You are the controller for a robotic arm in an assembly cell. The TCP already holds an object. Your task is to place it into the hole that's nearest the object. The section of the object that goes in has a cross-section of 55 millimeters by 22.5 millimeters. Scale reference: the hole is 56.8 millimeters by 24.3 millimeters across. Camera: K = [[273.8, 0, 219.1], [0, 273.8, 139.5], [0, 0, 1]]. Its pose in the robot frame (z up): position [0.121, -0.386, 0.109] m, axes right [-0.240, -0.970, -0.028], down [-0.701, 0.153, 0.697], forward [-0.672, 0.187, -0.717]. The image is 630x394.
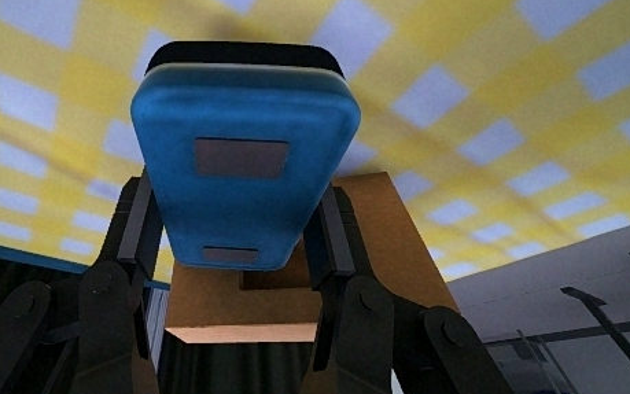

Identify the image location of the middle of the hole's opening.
[291, 262]
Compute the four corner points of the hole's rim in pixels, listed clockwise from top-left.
[238, 244], [342, 235], [357, 285], [238, 291]
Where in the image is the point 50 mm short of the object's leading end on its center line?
[233, 199]
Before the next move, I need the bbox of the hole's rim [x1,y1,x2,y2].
[238, 235, 357, 291]
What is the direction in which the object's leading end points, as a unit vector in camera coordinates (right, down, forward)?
[-0.01, 0.68, 0.73]
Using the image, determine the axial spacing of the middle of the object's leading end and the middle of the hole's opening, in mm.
7.5 mm
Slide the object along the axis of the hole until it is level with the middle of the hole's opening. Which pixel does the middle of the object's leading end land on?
[232, 253]
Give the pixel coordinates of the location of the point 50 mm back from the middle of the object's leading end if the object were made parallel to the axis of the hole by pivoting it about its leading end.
[203, 195]
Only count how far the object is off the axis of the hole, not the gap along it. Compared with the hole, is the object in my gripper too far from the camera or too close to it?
It's too far from the camera.
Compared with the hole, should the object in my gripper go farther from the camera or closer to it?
It should go closer to the camera.
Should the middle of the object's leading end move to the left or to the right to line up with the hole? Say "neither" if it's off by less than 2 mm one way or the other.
Right
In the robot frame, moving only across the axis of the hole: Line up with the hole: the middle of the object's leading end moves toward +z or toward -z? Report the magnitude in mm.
+z, 7.1 mm
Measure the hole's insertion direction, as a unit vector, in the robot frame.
[-1.00, 0.00, 0.00]
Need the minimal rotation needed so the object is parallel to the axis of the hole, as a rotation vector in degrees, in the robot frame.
[0, 3, 15]
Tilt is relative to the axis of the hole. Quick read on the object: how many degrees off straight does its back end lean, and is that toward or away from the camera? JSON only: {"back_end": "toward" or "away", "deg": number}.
{"back_end": "toward", "deg": 6.5}
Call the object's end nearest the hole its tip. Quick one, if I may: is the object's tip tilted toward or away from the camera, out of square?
Away
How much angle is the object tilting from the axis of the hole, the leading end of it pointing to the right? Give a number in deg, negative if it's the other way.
-13.4
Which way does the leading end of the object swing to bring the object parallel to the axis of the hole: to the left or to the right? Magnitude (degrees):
Right, 13.4°
